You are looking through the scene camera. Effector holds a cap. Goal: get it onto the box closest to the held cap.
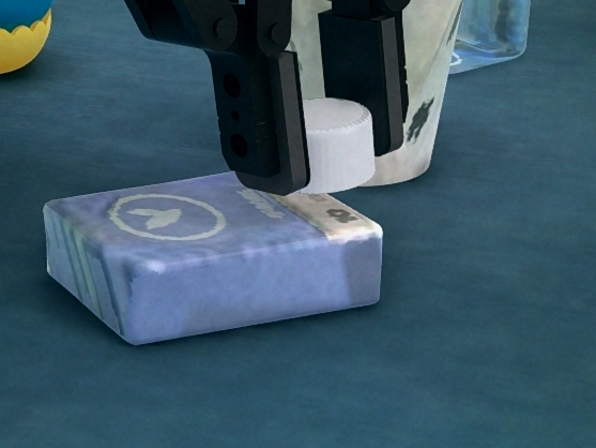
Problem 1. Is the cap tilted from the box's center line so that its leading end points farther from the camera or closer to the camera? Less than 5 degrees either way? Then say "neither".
neither

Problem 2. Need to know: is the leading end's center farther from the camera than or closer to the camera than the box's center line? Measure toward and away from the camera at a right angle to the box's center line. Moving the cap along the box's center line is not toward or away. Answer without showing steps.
Farther

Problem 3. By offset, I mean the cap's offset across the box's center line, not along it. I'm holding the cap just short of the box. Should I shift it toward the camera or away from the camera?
I should shift it toward the camera.

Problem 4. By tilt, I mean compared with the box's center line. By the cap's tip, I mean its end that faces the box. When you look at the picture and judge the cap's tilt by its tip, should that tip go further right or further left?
The tip should go further left.

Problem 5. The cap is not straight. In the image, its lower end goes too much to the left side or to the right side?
right

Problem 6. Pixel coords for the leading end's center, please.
[319, 174]

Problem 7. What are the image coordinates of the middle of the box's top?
[211, 211]

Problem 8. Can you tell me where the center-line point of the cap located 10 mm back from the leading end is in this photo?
[317, 138]

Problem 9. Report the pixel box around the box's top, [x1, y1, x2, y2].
[39, 161, 383, 267]

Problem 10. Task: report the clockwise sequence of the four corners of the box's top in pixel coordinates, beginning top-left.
[39, 199], [283, 161], [383, 224], [129, 267]

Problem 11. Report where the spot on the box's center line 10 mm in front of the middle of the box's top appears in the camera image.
[212, 175]

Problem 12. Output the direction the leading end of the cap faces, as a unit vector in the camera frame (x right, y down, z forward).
[0.06, 0.92, 0.38]

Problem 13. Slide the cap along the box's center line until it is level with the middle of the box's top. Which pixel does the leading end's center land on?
[317, 203]
